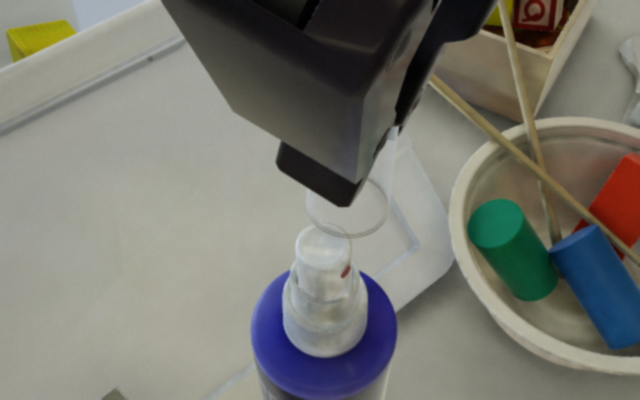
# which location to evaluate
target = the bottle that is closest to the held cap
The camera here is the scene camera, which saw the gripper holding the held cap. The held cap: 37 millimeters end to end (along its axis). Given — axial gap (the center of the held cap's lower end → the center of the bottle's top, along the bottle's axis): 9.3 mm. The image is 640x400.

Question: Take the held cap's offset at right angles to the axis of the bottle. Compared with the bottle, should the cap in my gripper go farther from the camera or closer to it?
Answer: It should go closer to the camera.
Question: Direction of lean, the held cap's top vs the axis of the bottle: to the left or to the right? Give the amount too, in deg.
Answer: 1.1 degrees right
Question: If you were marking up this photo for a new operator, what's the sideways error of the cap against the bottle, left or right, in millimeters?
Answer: Right, 6.3 mm
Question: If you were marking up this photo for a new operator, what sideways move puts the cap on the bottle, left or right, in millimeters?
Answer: Left, 6.3 mm
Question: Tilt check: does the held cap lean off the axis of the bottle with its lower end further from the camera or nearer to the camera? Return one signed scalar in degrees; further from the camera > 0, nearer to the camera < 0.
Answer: -3.0
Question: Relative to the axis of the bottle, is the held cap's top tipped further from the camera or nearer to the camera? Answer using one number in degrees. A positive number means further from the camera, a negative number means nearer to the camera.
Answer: 3.0
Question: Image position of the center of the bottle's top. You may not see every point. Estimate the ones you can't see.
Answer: (323, 244)
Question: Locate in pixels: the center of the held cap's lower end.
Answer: (347, 204)
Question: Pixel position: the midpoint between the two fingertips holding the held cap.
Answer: (343, 150)
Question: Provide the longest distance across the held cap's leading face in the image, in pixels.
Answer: 83
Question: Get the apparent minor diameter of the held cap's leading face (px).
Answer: 65
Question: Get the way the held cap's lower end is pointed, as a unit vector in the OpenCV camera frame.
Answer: [-0.02, 0.62, 0.79]
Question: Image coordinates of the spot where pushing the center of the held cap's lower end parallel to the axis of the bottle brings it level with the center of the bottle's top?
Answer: (346, 223)
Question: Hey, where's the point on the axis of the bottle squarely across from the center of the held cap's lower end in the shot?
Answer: (323, 226)
